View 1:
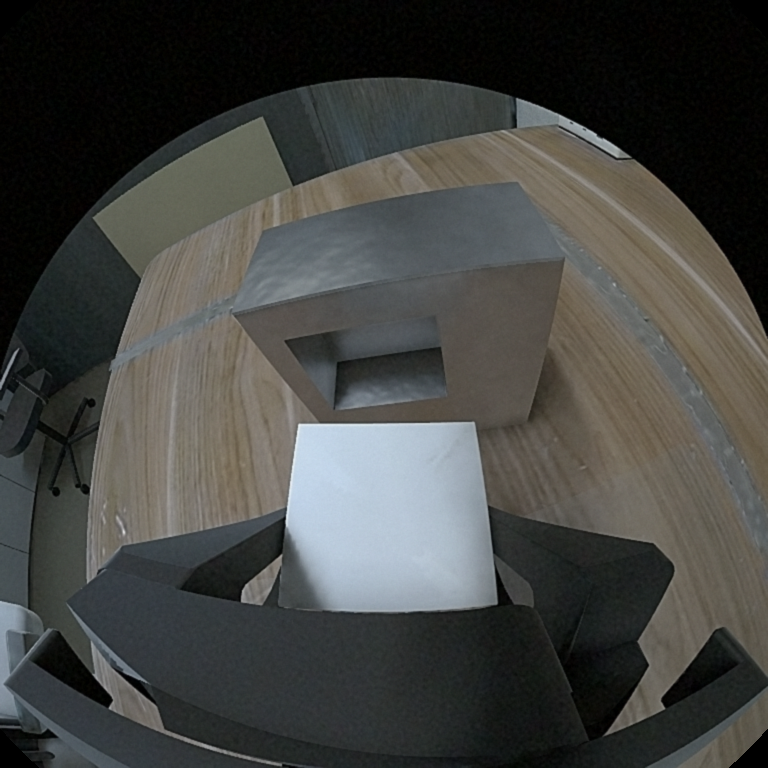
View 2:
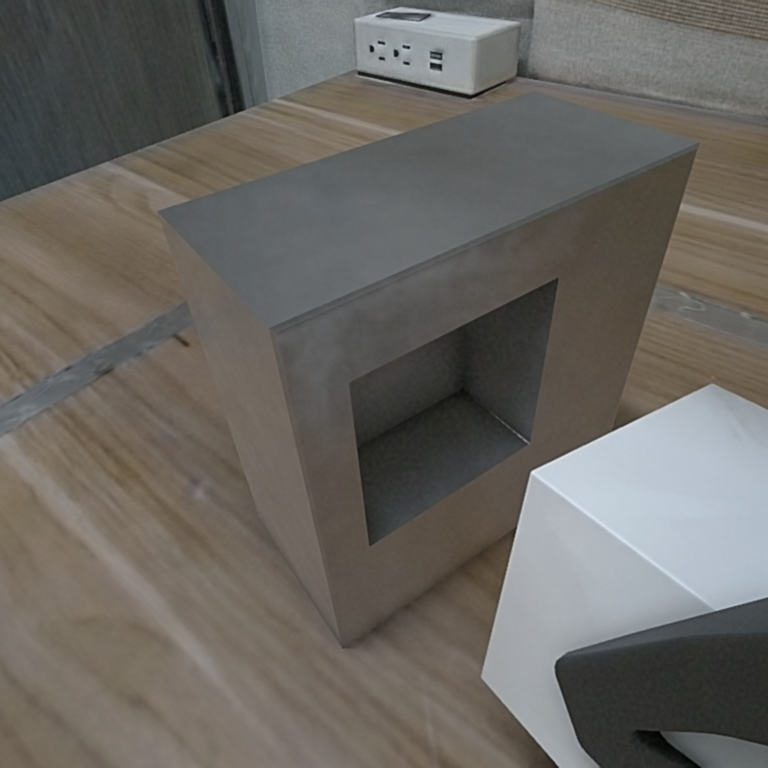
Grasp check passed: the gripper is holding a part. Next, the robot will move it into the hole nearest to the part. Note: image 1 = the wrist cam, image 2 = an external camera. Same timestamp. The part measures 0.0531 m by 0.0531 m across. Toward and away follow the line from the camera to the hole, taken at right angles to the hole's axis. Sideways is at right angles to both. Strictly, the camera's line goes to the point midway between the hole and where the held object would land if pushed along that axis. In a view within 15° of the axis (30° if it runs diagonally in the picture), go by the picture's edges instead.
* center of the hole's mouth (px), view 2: [458, 419]

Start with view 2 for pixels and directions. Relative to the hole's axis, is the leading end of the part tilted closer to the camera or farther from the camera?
farther

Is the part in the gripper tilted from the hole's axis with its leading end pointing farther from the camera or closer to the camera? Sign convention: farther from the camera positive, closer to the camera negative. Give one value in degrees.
4

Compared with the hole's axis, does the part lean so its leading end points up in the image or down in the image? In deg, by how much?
down, 4°

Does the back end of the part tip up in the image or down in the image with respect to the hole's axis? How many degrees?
up, 4°
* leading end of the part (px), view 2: [595, 529]

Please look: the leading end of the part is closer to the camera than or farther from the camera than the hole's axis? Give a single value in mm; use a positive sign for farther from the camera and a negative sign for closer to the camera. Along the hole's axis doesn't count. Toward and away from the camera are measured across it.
4.6

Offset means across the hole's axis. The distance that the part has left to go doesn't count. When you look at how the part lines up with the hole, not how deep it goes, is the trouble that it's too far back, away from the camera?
Yes
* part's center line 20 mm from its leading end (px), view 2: [688, 600]
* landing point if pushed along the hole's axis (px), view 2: [470, 421]

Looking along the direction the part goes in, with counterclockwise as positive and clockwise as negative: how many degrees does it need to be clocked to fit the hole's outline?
12°
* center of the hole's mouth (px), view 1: [375, 371]
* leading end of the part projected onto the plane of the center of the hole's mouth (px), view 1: [385, 374]
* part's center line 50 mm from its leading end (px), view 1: [388, 604]
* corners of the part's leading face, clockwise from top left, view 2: [529, 470], [711, 381], [636, 566], [479, 677]
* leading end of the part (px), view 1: [387, 461]
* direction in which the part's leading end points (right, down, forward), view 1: [0.00, -0.79, 0.62]
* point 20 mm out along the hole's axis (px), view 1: [375, 415]
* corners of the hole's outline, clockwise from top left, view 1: [283, 340], [436, 314], [448, 396], [333, 410]

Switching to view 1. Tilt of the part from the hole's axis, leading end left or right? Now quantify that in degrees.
right, 1°
